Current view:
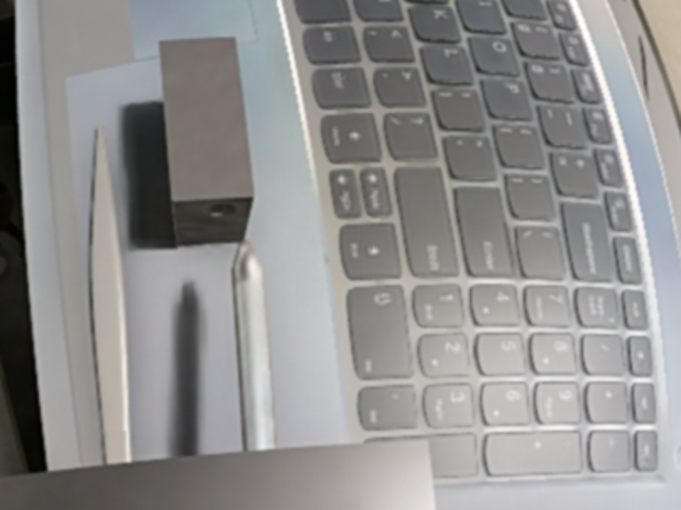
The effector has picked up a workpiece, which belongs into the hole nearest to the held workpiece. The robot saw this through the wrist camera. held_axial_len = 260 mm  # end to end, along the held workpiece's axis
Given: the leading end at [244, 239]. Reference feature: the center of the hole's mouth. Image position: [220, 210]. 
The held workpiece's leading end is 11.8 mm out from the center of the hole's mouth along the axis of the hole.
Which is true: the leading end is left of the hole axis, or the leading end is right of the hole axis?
right
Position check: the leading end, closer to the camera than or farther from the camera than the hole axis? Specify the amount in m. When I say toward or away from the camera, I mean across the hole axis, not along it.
0.009 m closer
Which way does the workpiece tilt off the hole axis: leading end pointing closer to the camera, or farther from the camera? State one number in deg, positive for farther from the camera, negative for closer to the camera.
+11
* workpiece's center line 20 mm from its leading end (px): [250, 311]
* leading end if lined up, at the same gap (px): [224, 250]
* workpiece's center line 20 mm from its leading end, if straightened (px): [251, 316]
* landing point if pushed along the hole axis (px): [240, 196]
